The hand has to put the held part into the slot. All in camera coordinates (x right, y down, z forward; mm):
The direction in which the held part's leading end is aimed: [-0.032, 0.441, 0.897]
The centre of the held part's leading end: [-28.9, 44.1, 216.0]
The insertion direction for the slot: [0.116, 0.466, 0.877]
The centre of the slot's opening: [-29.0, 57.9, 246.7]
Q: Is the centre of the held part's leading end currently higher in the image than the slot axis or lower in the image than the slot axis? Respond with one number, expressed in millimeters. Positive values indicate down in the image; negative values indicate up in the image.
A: 2

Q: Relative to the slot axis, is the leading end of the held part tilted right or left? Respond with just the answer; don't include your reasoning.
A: Left

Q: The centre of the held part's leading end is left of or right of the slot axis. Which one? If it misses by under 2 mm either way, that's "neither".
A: Right

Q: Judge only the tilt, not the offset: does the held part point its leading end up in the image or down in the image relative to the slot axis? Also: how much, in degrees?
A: Up, 2 degrees
